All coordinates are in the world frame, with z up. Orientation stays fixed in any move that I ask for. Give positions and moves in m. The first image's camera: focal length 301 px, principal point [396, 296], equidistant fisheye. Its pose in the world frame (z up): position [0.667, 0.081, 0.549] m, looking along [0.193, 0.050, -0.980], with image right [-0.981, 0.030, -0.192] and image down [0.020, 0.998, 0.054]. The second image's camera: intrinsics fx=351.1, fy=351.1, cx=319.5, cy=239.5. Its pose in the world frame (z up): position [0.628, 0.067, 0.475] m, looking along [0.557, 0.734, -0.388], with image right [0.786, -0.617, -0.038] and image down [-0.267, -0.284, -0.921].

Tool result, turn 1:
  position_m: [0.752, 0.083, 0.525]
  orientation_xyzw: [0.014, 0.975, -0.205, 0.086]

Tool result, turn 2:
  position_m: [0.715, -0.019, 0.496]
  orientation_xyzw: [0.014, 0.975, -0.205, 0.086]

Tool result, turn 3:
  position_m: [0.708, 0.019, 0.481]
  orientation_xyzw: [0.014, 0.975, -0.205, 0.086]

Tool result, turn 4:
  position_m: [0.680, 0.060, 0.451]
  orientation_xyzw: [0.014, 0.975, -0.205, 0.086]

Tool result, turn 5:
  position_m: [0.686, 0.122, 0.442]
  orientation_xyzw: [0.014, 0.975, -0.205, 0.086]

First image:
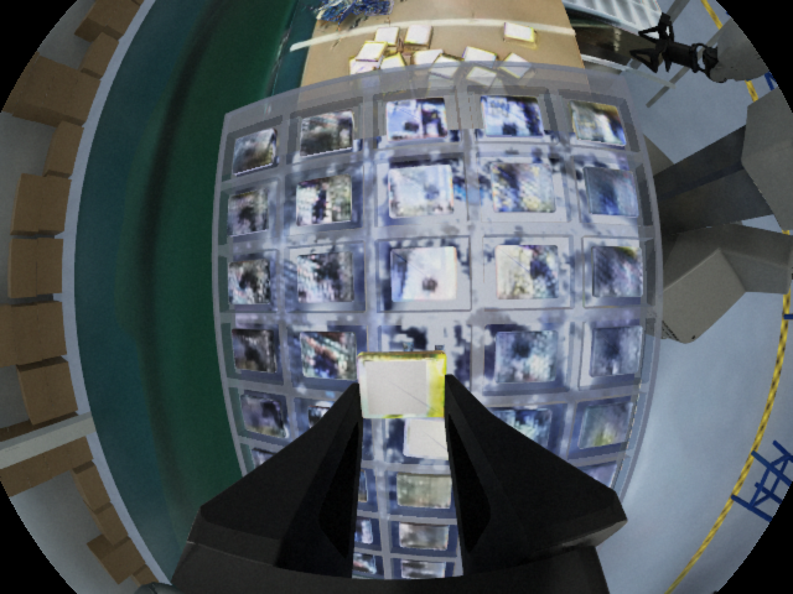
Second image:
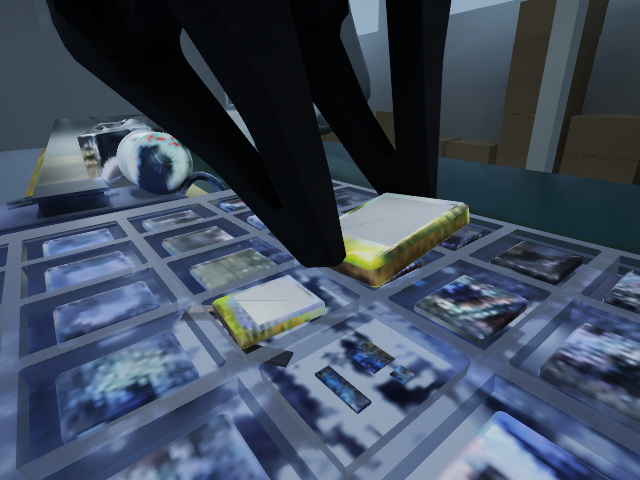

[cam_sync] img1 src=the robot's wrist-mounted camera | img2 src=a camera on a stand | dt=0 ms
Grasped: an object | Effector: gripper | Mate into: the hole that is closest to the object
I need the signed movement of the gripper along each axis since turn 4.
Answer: [0.006, 0.062, -0.009]
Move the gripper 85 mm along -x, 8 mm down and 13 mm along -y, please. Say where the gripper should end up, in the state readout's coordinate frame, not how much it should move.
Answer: [0.601, 0.109, 0.434]
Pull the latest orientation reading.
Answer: [0.014, 0.975, -0.205, 0.086]
